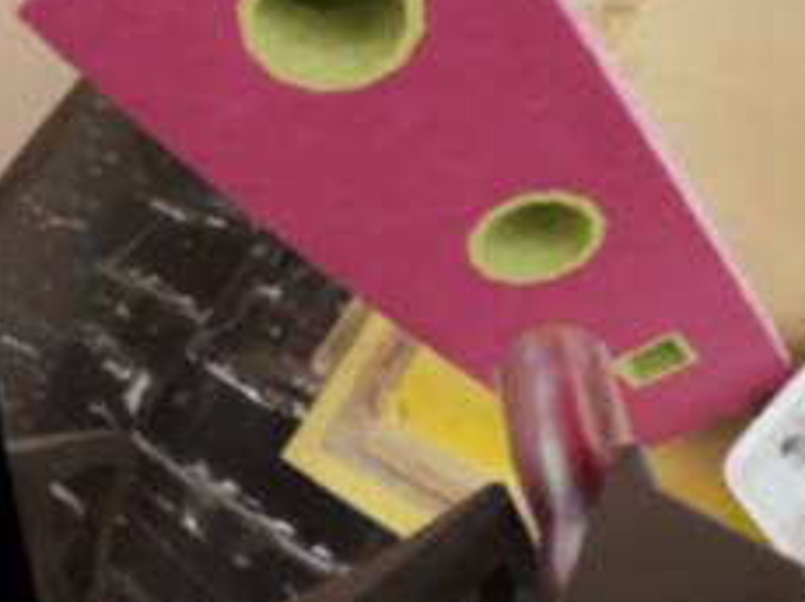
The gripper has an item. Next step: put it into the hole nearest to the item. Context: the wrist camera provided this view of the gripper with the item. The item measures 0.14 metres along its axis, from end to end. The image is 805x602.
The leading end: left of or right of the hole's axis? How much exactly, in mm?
left, 3.2 mm
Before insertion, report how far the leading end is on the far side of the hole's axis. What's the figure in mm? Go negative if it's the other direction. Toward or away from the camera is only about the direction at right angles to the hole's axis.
-17.9
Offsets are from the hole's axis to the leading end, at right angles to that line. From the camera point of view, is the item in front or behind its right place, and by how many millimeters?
In front, 17.9 mm
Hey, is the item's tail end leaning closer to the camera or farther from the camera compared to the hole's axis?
farther
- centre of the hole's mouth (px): [536, 240]
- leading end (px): [546, 341]
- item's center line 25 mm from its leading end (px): [575, 471]
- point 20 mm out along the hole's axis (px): [555, 311]
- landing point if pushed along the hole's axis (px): [509, 192]
